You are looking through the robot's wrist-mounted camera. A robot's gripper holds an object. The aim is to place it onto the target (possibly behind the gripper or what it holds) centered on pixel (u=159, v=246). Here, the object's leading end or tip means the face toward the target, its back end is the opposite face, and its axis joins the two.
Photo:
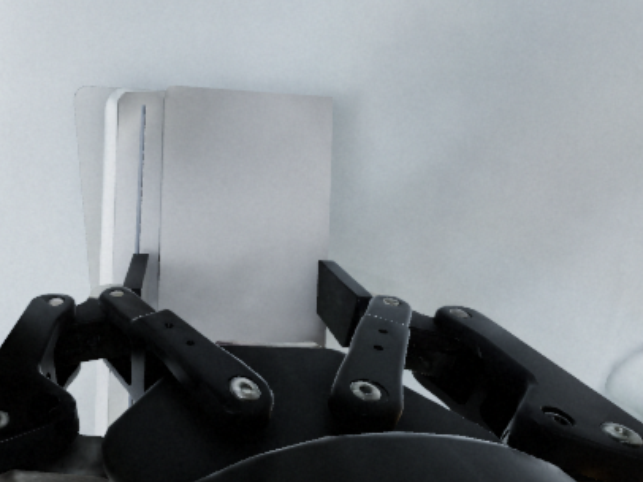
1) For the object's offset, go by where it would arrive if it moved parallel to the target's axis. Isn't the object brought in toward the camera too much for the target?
Yes
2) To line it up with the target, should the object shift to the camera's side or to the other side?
the other side
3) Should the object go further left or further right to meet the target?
left
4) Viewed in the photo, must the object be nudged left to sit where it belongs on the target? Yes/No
Yes
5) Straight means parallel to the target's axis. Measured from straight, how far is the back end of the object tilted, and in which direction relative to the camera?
29°, toward the camera
